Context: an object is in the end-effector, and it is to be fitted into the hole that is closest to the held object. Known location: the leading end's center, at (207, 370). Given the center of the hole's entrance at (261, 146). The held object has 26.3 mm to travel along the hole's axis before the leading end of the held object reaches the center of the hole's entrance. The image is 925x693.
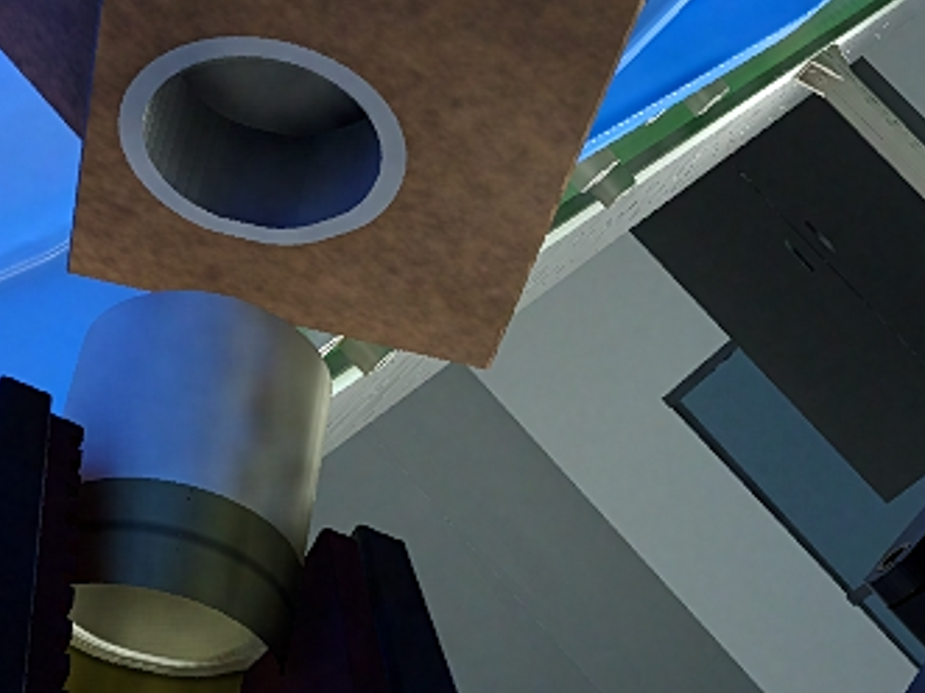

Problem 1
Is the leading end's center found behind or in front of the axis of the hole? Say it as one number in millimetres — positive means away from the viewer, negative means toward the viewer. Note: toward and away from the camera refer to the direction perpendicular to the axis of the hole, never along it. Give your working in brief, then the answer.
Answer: Leading end at (207, 370), hole at (261, 146)
Gap along the axis ≈ 26.3 mm
Pushed straight in, it lands at (255, 166)
Its miss has a component of 20.8 px away from the viewer
Scale that way ≈ 6.87 px/mm
Offset = 20.8 / 6.87 = 3.0 mm
So: 3.0
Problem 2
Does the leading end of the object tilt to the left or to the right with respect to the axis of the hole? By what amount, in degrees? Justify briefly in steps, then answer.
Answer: Leading end at (207, 370)
30 mm back along its center line: (141, 660)
If it were straight, that would be at (139, 660)
The difference has a component of 2.5 px to the right
At about 12.32 px/mm, that's 2.5 / 12.32 = 0.2 mm
Its tail end leans asin(0.2 / 30) = 0° that way
So: 0°
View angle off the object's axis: 53°
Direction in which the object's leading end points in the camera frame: [0.16, -0.74, 0.65]
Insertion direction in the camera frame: [0.16, -0.74, 0.65]
